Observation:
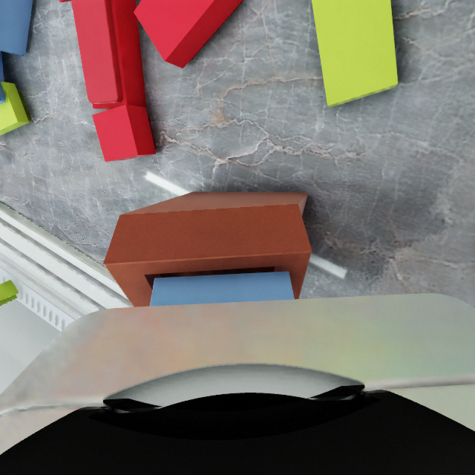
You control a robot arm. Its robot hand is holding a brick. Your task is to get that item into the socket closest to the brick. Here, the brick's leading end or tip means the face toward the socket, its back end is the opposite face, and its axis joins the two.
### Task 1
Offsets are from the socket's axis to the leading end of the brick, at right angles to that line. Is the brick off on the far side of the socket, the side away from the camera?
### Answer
Yes
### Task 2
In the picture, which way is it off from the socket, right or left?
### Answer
right
